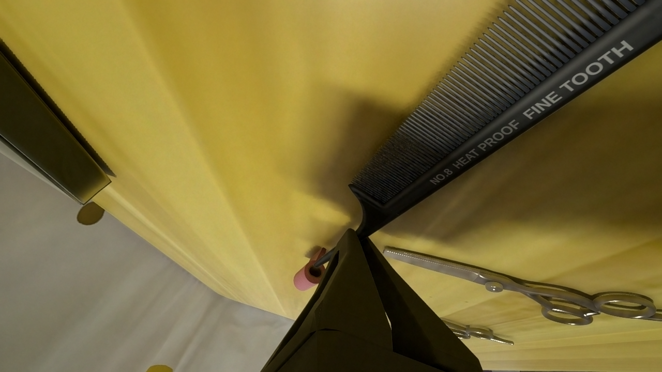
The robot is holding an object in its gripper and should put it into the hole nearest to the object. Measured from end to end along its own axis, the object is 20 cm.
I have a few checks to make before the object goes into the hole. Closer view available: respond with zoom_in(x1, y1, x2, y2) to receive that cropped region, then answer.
zoom_in(270, 210, 370, 310)
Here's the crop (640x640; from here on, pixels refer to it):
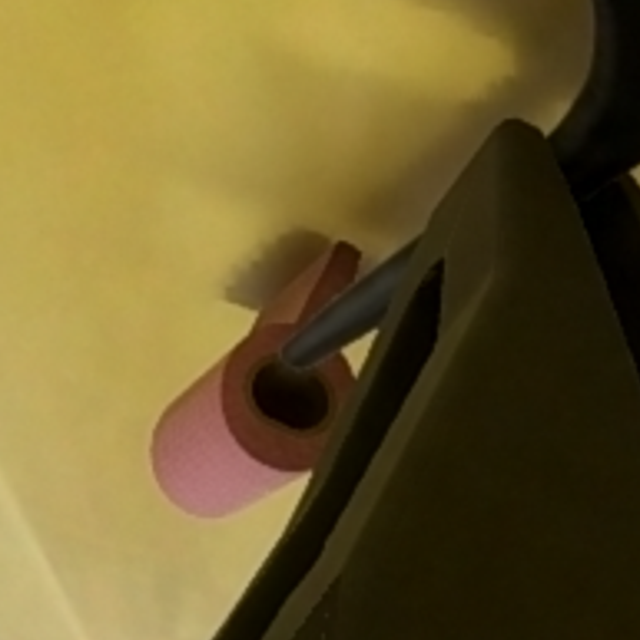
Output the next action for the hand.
Tilt the object's rear end 4.2° left, pivoting on its leading end. Shift the object 1.9 mm right and 2.7 mm down in the image. Then slide it straight in.
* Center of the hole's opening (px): (290, 395)
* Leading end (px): (290, 360)
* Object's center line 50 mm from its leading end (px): (483, 231)
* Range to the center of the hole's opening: 20.0 cm
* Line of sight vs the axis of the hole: 20.7°
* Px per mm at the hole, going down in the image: 8.4
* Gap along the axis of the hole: 5.8 mm
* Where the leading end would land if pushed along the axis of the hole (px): (276, 371)
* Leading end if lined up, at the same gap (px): (304, 385)
